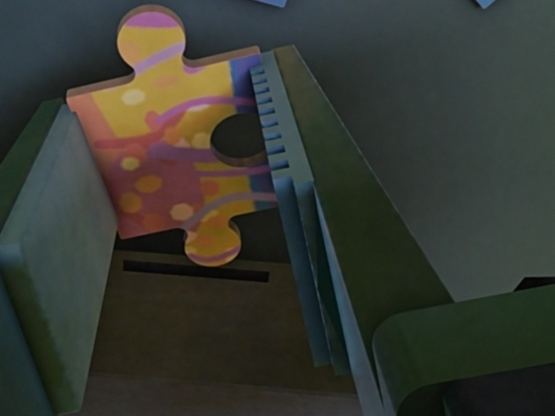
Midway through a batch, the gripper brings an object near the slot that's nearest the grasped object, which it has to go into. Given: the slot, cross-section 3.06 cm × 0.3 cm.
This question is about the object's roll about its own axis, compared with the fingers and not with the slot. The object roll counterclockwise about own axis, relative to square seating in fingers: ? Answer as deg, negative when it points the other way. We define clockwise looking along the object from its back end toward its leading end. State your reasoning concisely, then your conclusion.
Across its leading end, its midline runs from x=198, y=265 to x=237, y=257
Square in the fingers, that would run from x=198, y=264 to x=237, y=257
So it's rolled about 0°
Final answer: 0
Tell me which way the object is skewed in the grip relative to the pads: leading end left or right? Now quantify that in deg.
0°
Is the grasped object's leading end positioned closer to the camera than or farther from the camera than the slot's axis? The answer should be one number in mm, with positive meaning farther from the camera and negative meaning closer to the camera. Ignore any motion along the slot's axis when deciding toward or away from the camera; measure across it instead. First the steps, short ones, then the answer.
Leading end at x=218, y=261, slot at x=195, y=271
Gap along the axis ≈ 18.2 mm
Pushed straight in, it lands at x=210, y=326
Its miss has a component of 53.0 px closer to the camera
Scale that way ≈ 3.9 px/mm
Offset = 53.0 / 3.9 = 13.6 mm
Final answer: -13.6
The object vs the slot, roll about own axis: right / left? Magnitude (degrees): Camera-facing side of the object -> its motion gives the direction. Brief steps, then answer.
Across its leading end, its midline runs from x=198, y=265 to x=237, y=257
Matched to the slot, that would run from x=198, y=263 to x=237, y=258
So it's rolled about 6° right
Final answer: Right, 6°
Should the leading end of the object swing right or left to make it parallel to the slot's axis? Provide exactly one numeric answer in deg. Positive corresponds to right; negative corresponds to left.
-17
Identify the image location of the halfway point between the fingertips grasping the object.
x=183, y=144
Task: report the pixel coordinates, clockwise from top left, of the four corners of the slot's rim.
x=123, y=259, x=269, y=271, x=269, y=282, x=121, y=270
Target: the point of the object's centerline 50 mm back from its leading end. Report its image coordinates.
x=144, y=17
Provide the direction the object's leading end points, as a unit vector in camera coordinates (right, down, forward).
[0.24, 0.80, 0.55]
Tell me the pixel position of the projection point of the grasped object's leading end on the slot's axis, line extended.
x=201, y=206
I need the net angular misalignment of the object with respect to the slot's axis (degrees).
17°
